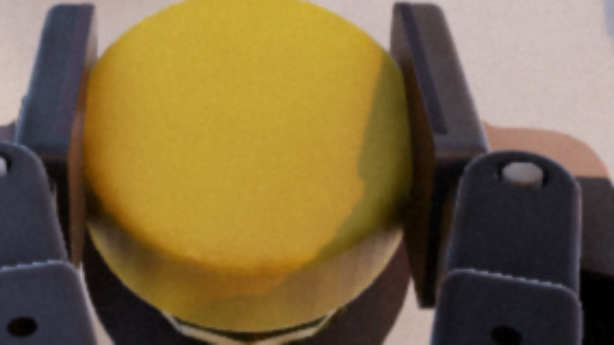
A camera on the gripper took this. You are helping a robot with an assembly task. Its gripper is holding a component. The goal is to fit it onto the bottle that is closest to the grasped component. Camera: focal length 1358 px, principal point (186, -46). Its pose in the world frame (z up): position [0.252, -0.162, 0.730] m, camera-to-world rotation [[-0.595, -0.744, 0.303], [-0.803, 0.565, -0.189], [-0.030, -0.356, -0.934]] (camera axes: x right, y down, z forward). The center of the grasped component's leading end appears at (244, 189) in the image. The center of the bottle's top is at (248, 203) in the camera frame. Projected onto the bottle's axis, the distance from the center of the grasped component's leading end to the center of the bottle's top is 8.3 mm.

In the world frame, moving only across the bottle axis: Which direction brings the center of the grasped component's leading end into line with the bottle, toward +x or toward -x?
-x
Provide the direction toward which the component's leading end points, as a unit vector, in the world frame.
[-0.30, 0.25, -0.92]
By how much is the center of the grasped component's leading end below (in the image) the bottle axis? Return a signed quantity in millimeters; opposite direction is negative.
0
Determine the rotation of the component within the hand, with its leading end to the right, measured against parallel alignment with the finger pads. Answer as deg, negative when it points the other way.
0
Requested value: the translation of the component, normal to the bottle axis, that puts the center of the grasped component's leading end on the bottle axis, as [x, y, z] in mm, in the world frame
[-0.7, -0.3, 0.0]
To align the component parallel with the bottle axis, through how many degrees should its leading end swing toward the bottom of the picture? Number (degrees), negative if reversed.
-23
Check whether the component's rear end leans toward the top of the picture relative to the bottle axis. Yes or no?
Yes
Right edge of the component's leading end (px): (405, 190)
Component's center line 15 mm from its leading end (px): (247, 119)
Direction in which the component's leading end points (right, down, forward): [0.00, 0.69, 0.72]
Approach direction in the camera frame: [0.03, 0.36, 0.93]
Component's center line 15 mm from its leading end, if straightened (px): (245, 164)
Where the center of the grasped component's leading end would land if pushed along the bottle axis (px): (243, 201)
